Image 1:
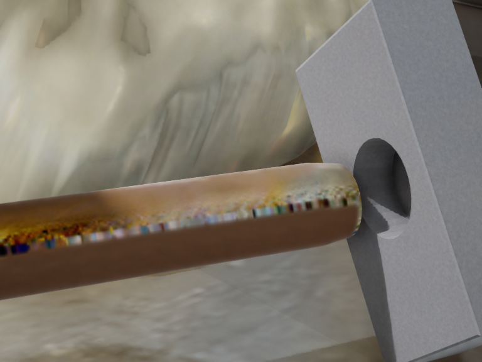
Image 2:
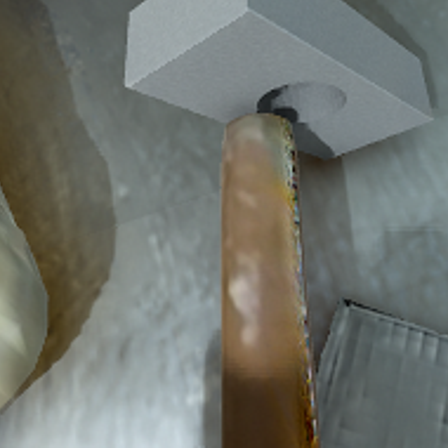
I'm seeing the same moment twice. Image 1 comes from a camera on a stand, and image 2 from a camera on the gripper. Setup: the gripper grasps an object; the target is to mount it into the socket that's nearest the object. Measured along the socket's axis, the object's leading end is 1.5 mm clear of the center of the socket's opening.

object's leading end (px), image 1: (346, 200)
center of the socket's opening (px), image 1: (381, 189)
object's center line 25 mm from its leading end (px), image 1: (279, 211)
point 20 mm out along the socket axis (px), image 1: (326, 199)
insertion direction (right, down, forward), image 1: [0.89, -0.15, 0.44]
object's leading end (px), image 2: (257, 124)
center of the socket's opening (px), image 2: (301, 104)
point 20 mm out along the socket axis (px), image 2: (307, 156)
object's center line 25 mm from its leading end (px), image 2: (261, 187)
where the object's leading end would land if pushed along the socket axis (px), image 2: (257, 120)
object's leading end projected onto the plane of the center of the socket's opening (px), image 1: (350, 200)

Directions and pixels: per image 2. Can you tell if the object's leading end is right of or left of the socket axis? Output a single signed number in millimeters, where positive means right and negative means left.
-16.7

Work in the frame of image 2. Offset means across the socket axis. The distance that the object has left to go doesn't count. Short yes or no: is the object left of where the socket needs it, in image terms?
Yes

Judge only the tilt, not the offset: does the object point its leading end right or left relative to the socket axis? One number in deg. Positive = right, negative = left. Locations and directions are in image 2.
0

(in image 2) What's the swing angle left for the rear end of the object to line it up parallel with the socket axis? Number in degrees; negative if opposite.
0

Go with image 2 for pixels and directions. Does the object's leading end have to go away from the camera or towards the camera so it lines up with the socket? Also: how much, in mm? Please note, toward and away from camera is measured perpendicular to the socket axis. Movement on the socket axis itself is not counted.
10.3 mm towards

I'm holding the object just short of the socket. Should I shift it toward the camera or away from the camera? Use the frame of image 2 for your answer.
I should shift it toward the camera.

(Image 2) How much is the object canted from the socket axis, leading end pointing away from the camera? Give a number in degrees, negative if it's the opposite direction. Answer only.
1
